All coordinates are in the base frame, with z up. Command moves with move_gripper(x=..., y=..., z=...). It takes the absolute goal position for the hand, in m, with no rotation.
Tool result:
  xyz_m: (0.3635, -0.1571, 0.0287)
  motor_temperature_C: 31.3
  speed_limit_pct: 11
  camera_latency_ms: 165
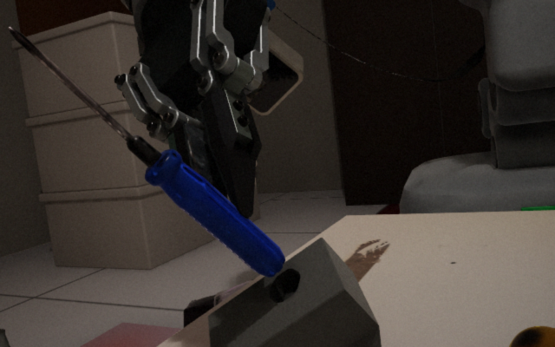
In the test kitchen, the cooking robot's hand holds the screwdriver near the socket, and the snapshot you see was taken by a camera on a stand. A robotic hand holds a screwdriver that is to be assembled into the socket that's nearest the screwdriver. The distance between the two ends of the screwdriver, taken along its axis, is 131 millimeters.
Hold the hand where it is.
move_gripper(x=0.3635, y=-0.1571, z=0.0287)
